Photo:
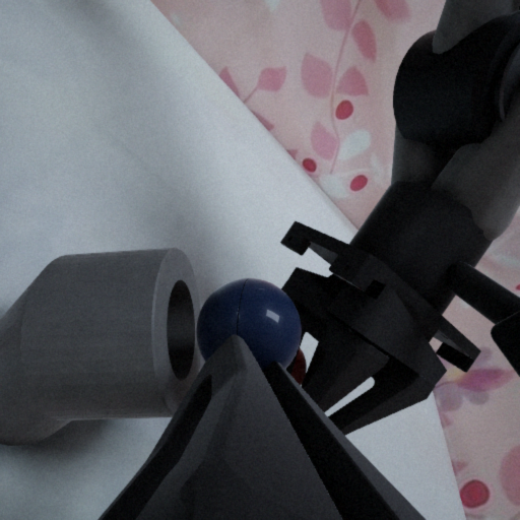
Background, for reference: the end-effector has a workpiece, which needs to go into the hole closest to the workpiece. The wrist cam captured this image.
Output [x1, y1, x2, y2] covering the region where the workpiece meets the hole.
[140, 200, 400, 460]
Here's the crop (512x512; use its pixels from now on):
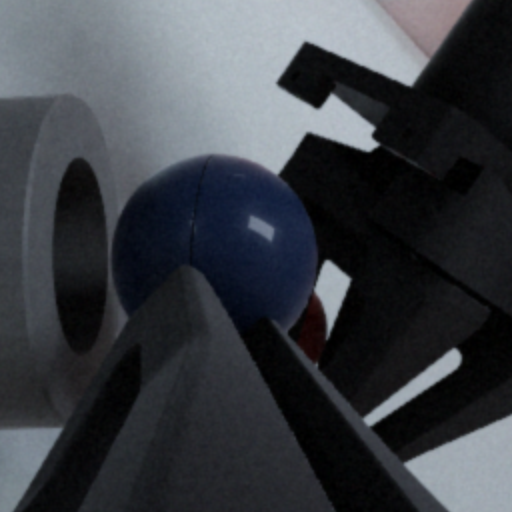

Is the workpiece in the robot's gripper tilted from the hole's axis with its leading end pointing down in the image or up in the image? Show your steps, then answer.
Leading end at (116, 252)
30 mm back along its center line: (288, 258)
If it were straight, that would be at (289, 243)
The difference has a component of 14.5 px down in the image
At about 6.01 px/mm, that's 14.5 / 6.01 = 2.4 mm
Its rear end leans asin(2.4 / 30) = 5° that way, so its leading end points up in the image
So: up

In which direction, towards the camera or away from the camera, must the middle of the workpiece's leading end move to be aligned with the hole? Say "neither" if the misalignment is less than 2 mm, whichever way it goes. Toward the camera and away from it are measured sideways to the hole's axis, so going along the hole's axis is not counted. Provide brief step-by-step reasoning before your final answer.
Leading end at (116, 252), hole at (83, 254)
Gap along the axis ≈ 7.7 mm
Pushed straight in, it lands at (73, 254)
Its miss has a component of 10.2 px towards the camera
Scale that way ≈ 1.62 px/mm
Offset = 10.2 / 1.62 = 6.3 mm
So: away

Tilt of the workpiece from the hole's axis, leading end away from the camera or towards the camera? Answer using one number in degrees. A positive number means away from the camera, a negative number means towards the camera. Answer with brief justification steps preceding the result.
If it were straight, the workpiece would be seen about 76° from end-on
It's seen about 71° from end-on
Its rear end leans 76 - 71 = 5° towards the camera, so its leading end points away from the camera
So: 5

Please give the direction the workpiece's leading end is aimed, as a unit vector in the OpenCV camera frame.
[-0.98, 0.00, 0.18]

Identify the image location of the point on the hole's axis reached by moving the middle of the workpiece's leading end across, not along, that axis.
(124, 252)
